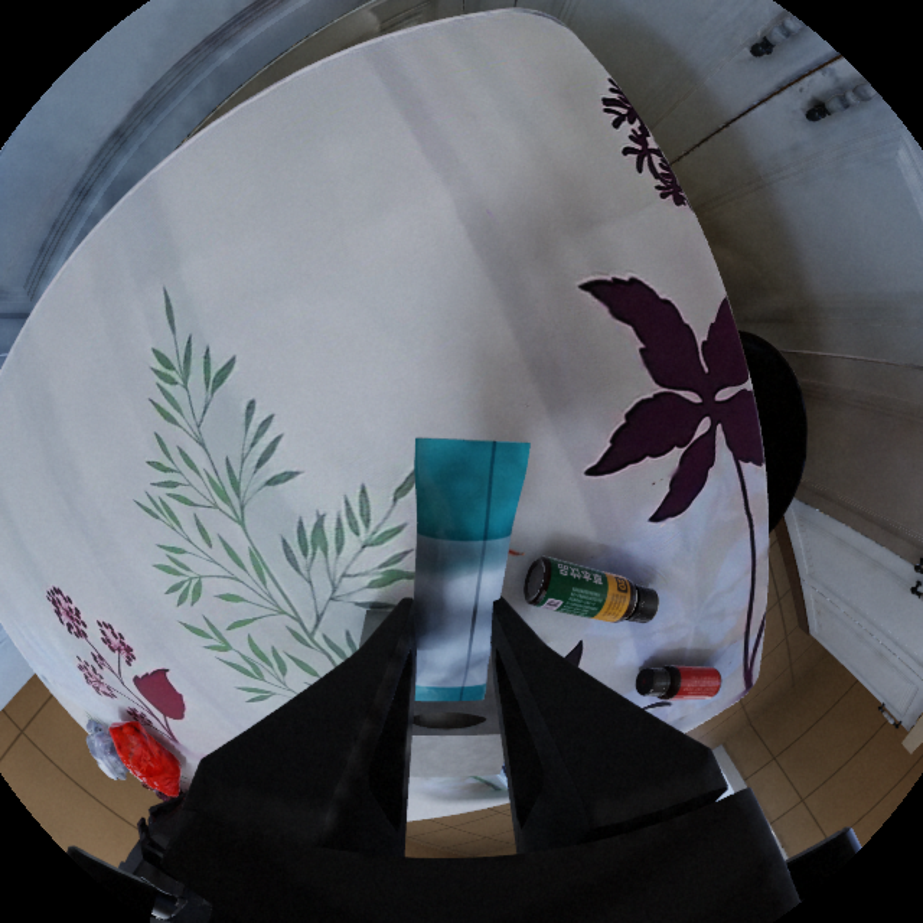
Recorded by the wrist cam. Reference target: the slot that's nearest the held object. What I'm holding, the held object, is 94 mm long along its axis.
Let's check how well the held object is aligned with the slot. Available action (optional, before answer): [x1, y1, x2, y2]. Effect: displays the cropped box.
[230, 400, 640, 810]
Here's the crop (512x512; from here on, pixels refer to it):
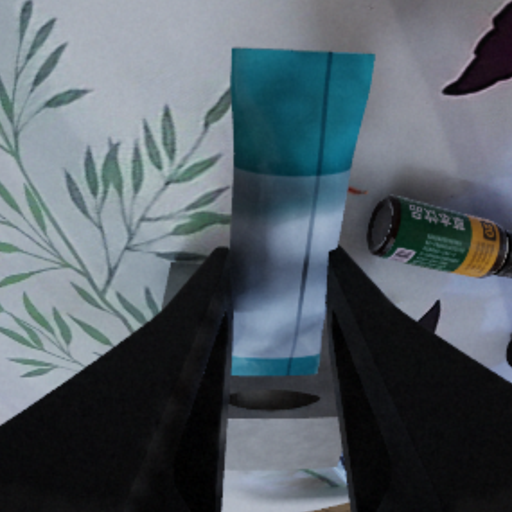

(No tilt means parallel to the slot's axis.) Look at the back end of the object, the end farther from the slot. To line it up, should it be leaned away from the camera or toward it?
Away

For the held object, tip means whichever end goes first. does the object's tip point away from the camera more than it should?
yes

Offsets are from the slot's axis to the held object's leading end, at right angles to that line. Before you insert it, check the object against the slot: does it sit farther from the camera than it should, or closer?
Closer

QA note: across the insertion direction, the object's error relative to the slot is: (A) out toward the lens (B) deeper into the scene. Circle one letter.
A

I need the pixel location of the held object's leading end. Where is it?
(271, 374)

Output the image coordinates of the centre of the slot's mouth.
(270, 400)

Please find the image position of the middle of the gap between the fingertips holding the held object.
(278, 266)

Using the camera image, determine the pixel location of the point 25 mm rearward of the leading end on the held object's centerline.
(277, 320)

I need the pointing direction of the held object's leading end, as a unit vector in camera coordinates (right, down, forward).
[-0.08, 0.93, 0.35]

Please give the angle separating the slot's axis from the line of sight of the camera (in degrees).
36 degrees

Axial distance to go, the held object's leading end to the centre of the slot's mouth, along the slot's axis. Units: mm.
16.8 mm

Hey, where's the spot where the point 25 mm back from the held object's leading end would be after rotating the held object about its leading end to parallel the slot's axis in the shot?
(277, 314)

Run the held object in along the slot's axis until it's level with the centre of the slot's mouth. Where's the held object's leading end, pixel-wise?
(268, 407)

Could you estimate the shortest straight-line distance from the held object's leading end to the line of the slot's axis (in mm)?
3.0 mm
